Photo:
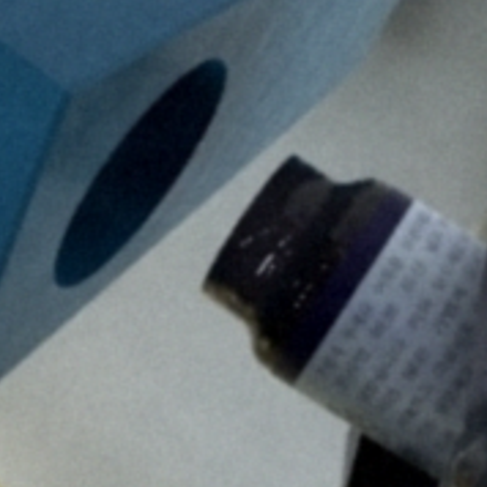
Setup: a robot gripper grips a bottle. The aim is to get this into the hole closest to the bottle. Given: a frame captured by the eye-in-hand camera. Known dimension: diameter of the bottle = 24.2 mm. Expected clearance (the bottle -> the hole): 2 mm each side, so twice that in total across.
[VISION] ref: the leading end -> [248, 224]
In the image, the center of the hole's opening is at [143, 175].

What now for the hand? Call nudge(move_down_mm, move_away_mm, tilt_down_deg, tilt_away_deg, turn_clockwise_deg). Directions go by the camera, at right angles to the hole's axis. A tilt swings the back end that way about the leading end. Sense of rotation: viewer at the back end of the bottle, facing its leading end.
nudge(2.3, -10.0, 1, -1, 0)
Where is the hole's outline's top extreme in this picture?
[225, 63]
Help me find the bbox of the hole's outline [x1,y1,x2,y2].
[53, 58, 226, 288]
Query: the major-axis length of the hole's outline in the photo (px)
279 px
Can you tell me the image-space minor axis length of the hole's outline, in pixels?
68 px
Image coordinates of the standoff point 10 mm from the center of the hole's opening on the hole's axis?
[223, 233]
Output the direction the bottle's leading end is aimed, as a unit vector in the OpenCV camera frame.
[-0.84, -0.53, 0.11]
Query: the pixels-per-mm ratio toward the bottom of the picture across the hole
9.9
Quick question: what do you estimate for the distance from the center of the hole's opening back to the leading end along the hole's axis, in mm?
10.2 mm
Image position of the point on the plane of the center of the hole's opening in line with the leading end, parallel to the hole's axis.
[173, 170]
